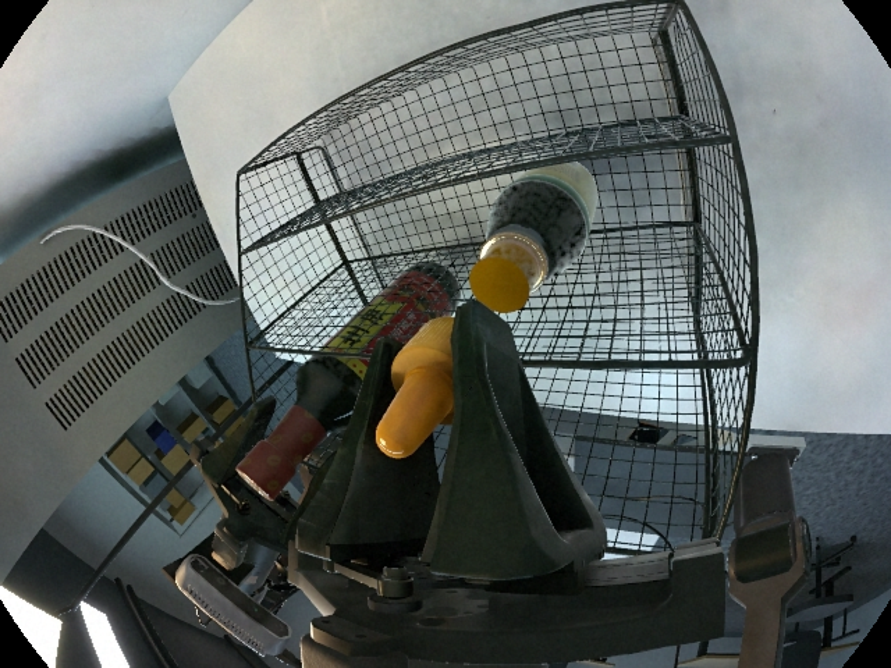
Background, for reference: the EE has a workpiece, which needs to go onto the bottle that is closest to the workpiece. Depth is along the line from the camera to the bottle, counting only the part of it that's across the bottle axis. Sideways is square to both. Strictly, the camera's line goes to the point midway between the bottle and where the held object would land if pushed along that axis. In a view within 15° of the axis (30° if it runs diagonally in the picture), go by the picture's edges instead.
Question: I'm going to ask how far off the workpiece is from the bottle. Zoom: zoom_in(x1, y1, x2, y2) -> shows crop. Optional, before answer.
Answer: zoom_in(230, 240, 590, 600)
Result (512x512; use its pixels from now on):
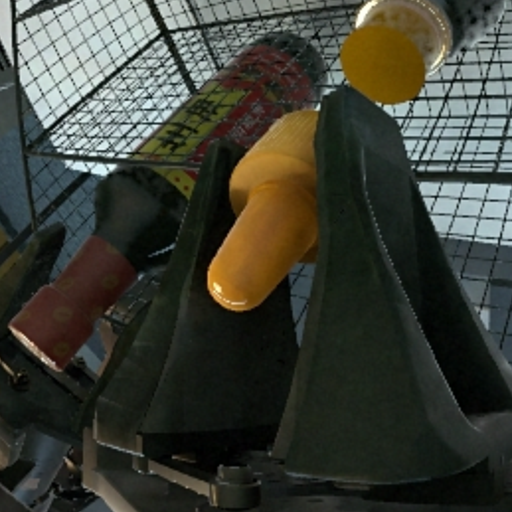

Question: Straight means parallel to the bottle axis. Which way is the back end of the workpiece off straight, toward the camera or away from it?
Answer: Toward the camera, by 9.8°.

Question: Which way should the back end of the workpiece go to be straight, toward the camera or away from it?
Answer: Away from the camera, by 9.8°.

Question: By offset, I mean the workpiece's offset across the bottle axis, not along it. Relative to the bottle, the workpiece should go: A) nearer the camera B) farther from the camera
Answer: A

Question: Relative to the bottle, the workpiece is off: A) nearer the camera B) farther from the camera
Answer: B

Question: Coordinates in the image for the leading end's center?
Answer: [321, 166]

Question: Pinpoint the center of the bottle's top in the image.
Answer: [381, 66]

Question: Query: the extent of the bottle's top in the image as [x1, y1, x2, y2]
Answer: [339, 24, 425, 105]

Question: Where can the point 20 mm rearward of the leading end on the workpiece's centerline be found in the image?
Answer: [286, 214]

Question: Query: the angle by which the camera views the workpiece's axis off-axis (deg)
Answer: 38.7

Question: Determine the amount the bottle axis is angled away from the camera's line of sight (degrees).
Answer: 35.3

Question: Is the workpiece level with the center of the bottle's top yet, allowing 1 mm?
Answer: no

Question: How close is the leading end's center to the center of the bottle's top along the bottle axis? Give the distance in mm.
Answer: 34.1 mm

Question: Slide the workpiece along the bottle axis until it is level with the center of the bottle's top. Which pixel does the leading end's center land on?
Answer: [370, 93]
